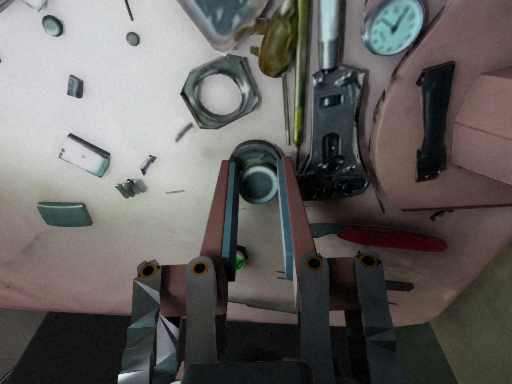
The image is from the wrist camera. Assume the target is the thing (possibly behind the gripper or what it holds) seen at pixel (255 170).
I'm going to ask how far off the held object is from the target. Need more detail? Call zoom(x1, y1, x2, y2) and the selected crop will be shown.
zoom(180, 100, 310, 230)
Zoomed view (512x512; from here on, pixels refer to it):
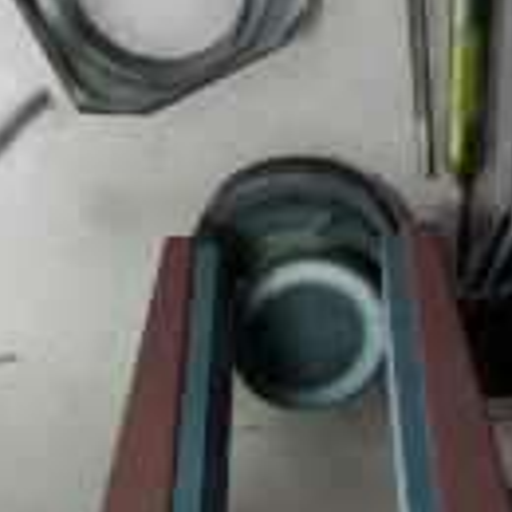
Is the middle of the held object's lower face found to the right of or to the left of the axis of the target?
right
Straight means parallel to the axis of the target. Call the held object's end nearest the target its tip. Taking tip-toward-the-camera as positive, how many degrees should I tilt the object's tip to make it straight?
22 degrees
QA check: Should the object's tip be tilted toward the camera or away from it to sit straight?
The tip should be tilted 22° toward the camera.
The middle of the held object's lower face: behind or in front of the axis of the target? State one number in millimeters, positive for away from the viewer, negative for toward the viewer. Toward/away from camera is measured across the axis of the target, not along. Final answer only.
+4.8
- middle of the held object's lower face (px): [308, 329]
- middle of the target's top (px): [297, 275]
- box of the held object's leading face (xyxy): [226, 249, 391, 407]
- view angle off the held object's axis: 15°
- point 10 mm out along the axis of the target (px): [296, 316]
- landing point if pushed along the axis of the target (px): [309, 302]
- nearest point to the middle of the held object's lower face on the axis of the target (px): [297, 302]
